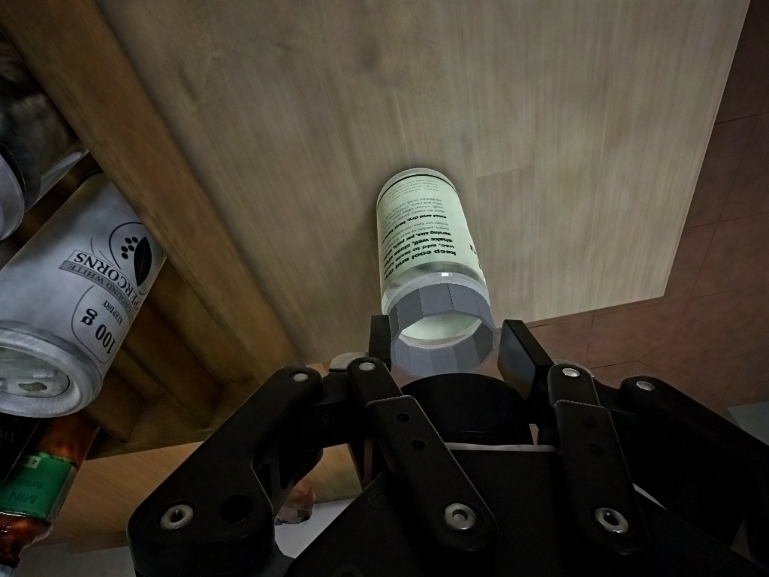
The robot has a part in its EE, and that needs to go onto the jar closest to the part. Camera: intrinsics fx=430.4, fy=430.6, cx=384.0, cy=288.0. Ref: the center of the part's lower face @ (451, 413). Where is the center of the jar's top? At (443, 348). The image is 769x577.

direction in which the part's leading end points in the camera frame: [0.01, -0.70, 0.72]
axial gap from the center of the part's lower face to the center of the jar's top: 28.8 mm
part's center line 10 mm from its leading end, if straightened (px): (456, 440)
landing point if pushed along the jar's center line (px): (439, 348)
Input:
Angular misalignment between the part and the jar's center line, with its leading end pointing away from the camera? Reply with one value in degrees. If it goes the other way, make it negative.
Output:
-1
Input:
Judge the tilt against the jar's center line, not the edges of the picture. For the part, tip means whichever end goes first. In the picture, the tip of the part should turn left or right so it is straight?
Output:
left
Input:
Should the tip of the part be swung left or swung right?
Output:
It should be swung left.
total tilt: 4°
